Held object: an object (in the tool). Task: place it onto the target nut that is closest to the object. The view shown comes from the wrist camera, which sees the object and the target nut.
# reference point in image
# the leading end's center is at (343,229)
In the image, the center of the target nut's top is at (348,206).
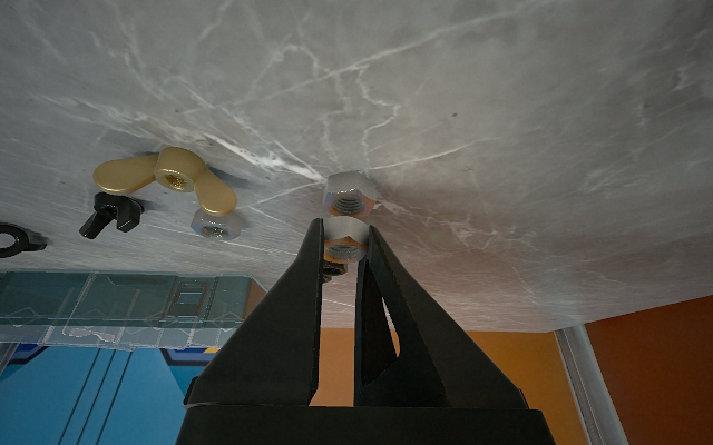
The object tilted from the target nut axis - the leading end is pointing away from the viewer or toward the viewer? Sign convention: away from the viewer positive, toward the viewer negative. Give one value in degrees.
3.9
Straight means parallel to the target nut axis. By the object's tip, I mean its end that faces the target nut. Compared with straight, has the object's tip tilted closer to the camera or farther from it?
Farther from the camera.
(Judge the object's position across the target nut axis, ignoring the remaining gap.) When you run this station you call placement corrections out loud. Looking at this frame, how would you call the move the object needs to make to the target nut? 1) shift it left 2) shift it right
2
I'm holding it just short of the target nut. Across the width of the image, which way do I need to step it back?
To the right.
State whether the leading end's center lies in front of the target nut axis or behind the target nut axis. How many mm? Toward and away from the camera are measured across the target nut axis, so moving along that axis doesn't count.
behind, 2.4 mm
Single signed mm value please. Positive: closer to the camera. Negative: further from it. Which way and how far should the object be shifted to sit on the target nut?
2.4
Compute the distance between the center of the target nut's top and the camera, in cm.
12.7 cm
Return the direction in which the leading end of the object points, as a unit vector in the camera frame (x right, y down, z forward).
[0.02, -0.84, 0.55]
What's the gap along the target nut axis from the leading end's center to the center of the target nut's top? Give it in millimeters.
11.1 mm
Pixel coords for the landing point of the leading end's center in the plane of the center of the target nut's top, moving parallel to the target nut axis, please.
(344,209)
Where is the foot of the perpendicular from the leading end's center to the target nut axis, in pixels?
(347,227)
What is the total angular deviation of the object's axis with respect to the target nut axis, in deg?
4.0 deg
